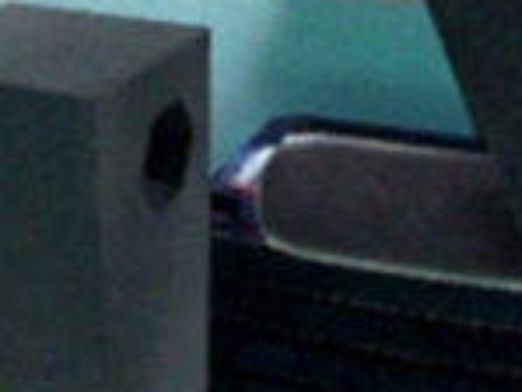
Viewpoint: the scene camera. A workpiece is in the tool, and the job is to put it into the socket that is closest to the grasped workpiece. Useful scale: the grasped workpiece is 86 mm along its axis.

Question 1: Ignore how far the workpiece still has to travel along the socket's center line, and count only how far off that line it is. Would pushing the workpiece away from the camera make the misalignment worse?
No
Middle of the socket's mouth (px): (168, 157)
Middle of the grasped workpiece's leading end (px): (266, 188)
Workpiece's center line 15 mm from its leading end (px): (445, 215)
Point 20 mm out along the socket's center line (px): (369, 193)
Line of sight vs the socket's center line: 66 degrees
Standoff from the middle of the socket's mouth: 0.012 m
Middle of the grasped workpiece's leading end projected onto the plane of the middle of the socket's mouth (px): (135, 162)
